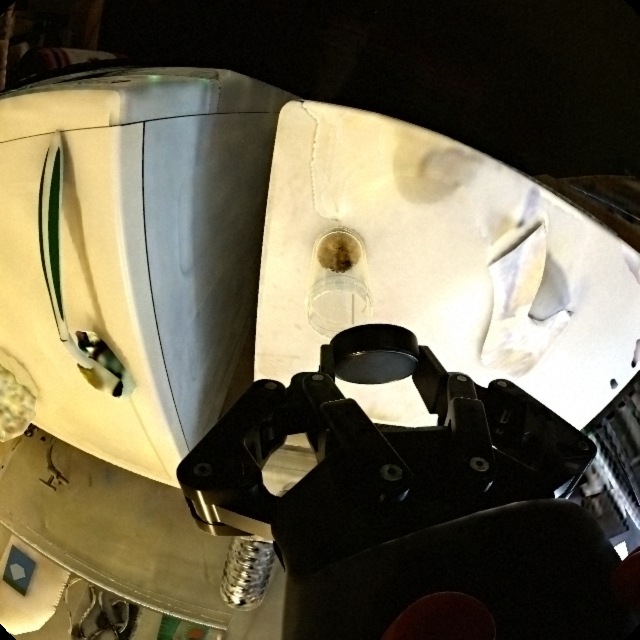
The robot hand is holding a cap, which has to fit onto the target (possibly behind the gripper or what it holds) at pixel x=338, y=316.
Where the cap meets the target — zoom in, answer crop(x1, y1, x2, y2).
crop(220, 190, 460, 430)
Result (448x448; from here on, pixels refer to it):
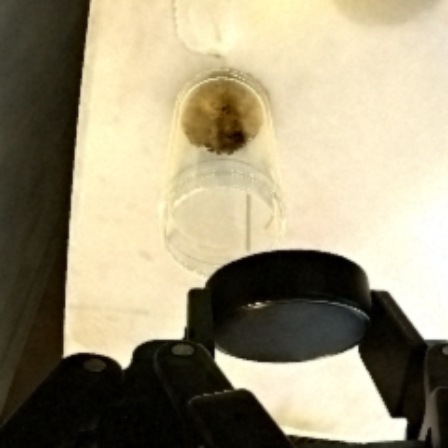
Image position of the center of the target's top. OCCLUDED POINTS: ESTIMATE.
[221, 236]
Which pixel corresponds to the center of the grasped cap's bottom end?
[286, 291]
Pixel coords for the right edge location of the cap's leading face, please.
[368, 288]
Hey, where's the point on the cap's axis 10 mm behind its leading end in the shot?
[288, 321]
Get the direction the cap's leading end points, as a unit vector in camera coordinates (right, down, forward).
[0.03, -0.85, 0.52]
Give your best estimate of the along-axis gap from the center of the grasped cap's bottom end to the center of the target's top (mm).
32.4 mm
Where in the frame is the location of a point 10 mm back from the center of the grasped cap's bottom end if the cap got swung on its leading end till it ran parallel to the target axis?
[288, 314]
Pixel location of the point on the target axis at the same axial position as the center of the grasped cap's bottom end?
[219, 300]
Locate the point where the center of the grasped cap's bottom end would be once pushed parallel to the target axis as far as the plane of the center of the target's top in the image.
[280, 227]
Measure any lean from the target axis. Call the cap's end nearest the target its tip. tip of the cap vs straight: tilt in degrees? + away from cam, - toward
-20°
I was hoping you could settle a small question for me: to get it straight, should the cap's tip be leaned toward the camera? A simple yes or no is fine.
No
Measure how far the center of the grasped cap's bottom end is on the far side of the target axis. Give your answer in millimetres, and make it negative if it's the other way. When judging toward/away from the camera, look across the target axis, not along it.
-3.2
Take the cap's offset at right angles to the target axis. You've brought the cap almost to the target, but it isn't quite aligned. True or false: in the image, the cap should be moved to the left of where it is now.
True
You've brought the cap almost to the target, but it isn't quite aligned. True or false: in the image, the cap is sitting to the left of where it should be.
False
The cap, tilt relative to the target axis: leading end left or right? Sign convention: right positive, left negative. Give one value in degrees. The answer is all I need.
0
